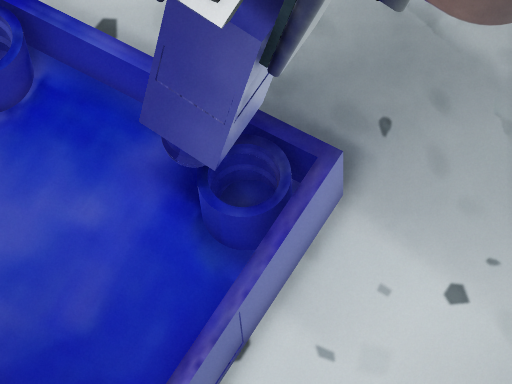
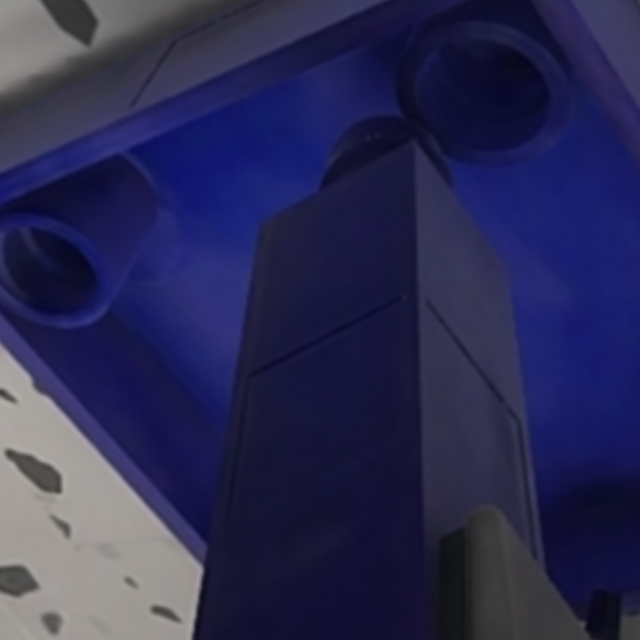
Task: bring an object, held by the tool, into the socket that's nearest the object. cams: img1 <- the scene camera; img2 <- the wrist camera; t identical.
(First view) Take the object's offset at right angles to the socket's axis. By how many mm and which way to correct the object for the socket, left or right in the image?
16.1 mm right
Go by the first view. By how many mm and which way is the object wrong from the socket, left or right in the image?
16.1 mm left
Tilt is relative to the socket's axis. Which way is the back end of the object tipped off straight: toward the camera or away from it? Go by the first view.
The back end is tipped toward the camera.
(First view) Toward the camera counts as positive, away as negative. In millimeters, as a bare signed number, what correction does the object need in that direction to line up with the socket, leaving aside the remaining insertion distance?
11.8
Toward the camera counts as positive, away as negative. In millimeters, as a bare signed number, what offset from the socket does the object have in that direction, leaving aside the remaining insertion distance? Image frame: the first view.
-11.8
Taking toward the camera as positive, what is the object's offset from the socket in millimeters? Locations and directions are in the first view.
-11.8 mm
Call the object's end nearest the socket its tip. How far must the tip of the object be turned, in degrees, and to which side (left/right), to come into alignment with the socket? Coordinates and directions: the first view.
10 degrees, right
